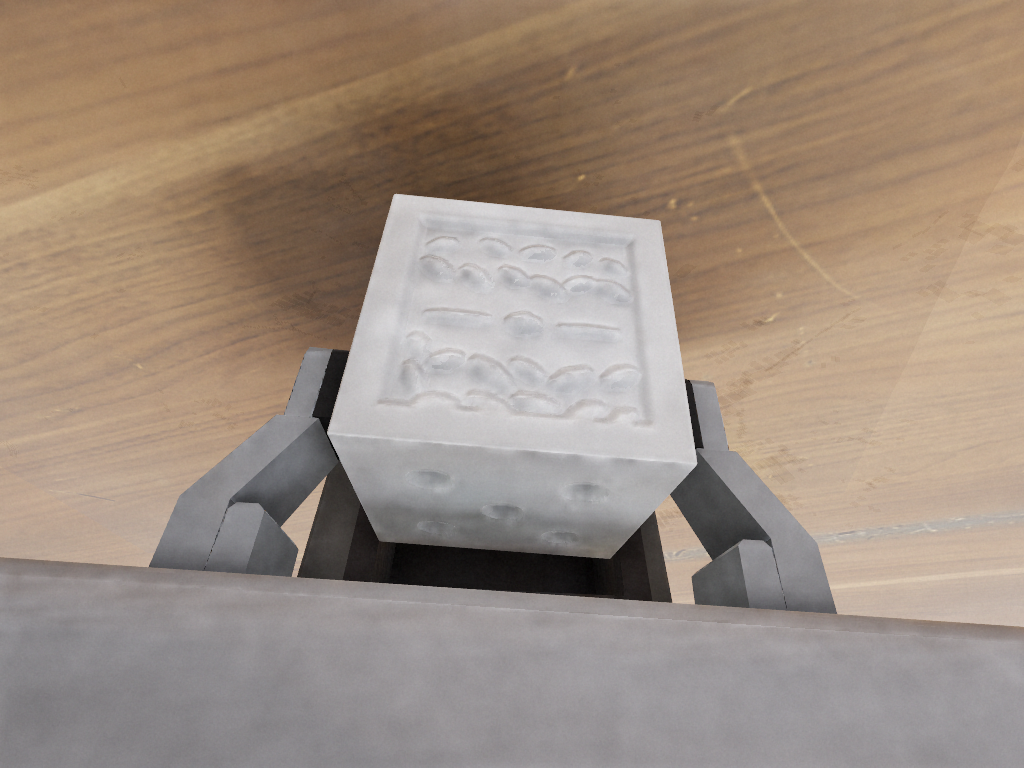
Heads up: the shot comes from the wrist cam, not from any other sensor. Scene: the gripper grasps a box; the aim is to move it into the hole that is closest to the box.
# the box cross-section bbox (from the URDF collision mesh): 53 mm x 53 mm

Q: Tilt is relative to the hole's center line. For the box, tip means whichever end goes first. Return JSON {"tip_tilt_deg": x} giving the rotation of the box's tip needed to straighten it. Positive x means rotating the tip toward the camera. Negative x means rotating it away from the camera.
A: {"tip_tilt_deg": 9.4}
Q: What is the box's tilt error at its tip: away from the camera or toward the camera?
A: The tip is off by 9.4° away from the camera.
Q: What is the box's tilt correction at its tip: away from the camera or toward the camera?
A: The tip needs 9.4° toward the camera.
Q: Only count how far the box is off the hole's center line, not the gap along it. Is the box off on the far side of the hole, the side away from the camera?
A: Yes
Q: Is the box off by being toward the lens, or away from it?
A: Away from the lens, 3 mm.
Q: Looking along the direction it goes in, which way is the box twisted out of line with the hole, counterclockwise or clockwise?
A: It's twisted 1.6° clockwise out of line.
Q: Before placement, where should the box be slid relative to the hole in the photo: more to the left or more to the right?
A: It should be slid more to the right.
